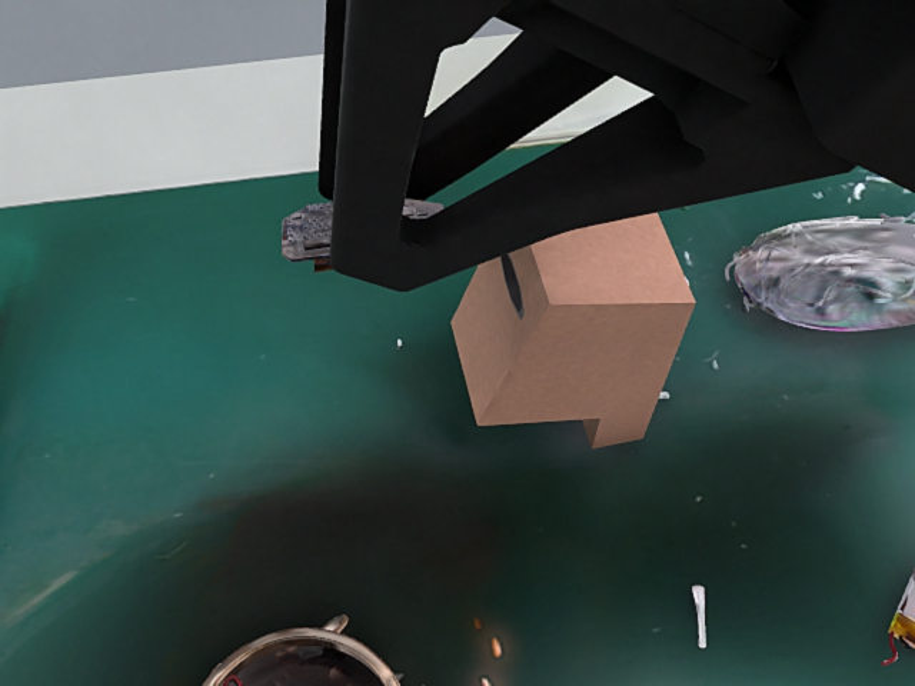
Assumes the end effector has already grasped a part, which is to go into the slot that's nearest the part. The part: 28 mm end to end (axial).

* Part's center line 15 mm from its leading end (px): [359, 227]
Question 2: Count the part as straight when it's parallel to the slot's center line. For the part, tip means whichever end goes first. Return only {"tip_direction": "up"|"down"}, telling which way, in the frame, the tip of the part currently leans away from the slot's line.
{"tip_direction": "up"}
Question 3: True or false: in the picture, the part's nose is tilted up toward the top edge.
True
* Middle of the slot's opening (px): [510, 278]
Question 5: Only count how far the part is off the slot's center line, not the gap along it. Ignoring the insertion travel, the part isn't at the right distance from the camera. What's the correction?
Move it farther from the camera.
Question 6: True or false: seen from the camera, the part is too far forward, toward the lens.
True
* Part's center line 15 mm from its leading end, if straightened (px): [360, 212]
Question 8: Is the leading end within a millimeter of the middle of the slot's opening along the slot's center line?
No
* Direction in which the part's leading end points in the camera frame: [0.97, -0.16, 0.18]
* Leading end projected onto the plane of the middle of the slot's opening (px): [529, 216]
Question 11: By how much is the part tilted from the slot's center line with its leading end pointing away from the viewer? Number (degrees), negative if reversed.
-9
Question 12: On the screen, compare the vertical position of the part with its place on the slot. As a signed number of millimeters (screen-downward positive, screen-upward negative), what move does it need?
+11.2 mm
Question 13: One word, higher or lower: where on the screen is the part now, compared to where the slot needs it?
higher
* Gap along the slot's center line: 15.8 mm
